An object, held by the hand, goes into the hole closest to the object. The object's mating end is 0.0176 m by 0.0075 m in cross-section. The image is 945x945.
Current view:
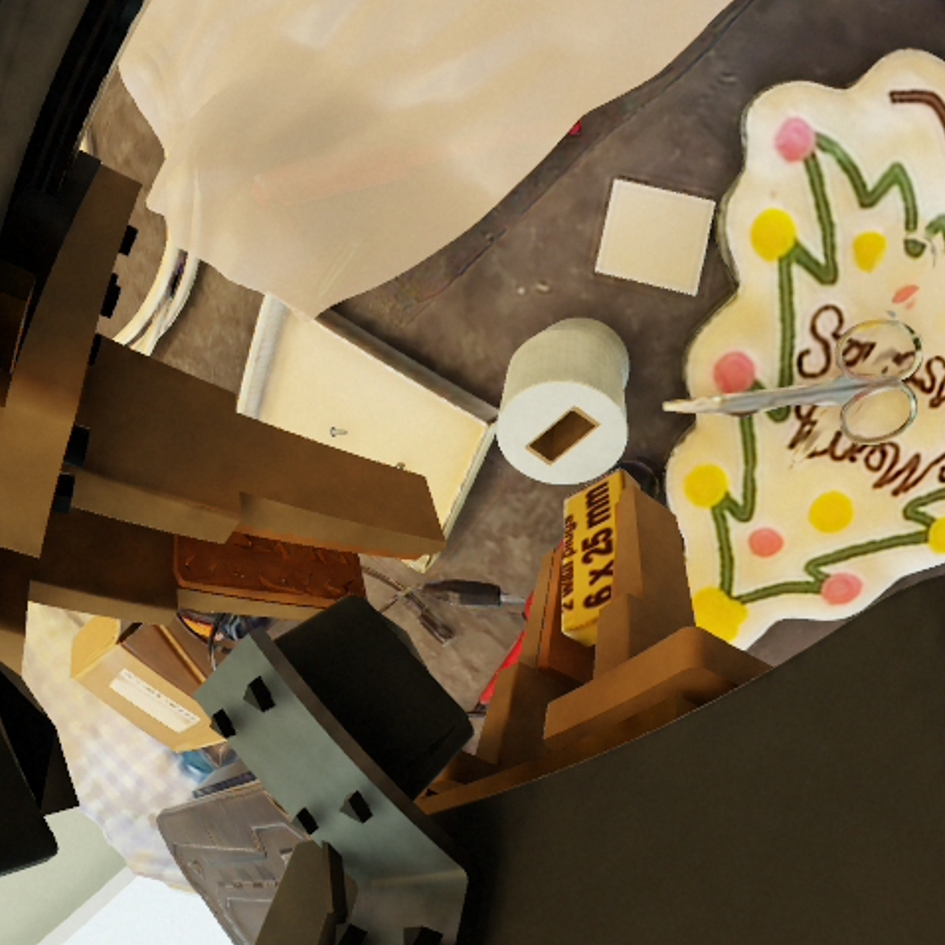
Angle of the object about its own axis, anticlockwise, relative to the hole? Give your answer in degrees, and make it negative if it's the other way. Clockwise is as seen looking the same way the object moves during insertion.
-9
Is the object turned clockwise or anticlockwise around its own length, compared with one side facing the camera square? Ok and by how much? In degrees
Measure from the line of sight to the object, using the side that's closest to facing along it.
Anticlockwise, 35°
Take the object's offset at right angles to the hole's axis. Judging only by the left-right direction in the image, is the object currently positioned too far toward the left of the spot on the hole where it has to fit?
No
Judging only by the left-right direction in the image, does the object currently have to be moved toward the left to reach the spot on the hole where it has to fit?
Yes
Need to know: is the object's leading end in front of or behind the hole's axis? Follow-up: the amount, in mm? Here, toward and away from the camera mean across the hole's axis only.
In front, 8 mm
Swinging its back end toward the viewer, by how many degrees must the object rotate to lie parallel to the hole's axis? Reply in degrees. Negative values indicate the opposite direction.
0
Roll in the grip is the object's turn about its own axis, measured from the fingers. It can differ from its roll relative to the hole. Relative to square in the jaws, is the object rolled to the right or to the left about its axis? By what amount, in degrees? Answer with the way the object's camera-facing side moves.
Right, 12°
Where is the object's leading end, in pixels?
(601, 489)
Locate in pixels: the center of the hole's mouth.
(561, 436)
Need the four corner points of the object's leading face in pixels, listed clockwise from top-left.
(563, 496), (622, 464), (639, 482), (581, 513)
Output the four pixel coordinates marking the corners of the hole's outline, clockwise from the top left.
(528, 446), (572, 408), (595, 426), (551, 462)
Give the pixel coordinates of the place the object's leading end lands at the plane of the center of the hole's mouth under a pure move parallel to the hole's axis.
(598, 413)
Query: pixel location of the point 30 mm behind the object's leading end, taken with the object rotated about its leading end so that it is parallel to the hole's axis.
(604, 583)
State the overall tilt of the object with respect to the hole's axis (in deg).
1°
